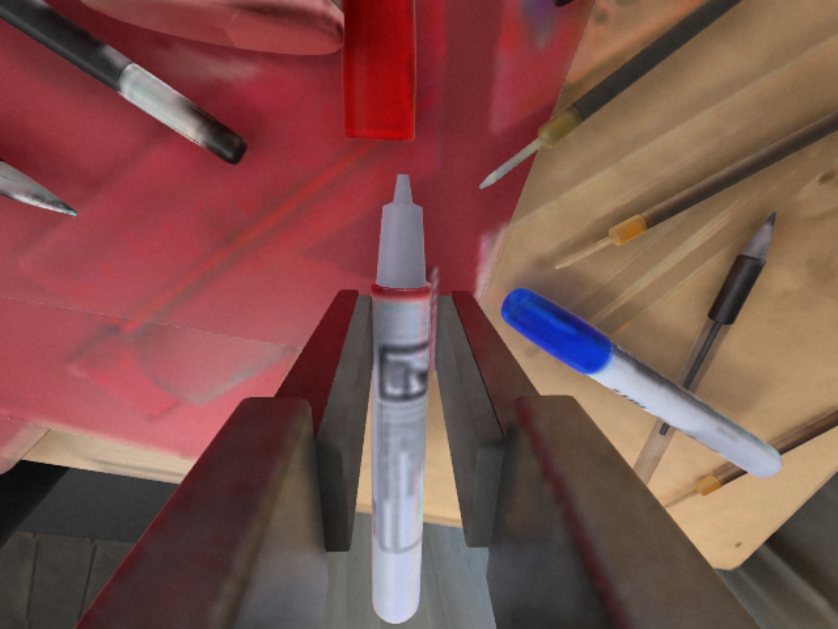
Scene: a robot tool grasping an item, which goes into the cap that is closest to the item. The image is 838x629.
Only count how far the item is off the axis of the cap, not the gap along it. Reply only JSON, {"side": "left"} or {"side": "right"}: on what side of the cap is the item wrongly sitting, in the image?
{"side": "right"}

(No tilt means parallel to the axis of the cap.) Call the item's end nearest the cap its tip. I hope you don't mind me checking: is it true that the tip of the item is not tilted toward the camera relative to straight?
Yes
